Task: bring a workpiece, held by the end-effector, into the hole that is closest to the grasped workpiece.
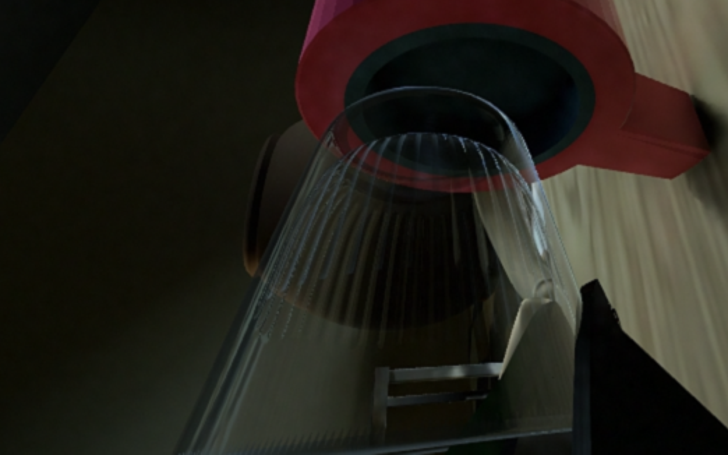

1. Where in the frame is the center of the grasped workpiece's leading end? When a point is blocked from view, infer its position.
[427, 141]
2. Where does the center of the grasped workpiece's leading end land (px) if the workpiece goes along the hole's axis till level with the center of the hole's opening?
[428, 125]
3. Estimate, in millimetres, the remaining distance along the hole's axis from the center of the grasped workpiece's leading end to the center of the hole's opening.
6.1 mm
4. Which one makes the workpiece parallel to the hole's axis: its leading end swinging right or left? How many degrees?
0 degrees
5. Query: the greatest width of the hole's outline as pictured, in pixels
218 px
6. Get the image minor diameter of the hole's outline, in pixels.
132 px
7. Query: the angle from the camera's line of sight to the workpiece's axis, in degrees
57 degrees
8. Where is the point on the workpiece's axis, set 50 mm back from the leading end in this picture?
[422, 312]
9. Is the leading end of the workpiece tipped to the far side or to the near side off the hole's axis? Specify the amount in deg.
Near side, 1 degree
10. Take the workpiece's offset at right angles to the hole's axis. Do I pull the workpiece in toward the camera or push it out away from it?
Pull it in toward the camera, 4.9 mm.
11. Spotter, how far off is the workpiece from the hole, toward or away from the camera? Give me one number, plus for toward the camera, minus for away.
-4.9 mm
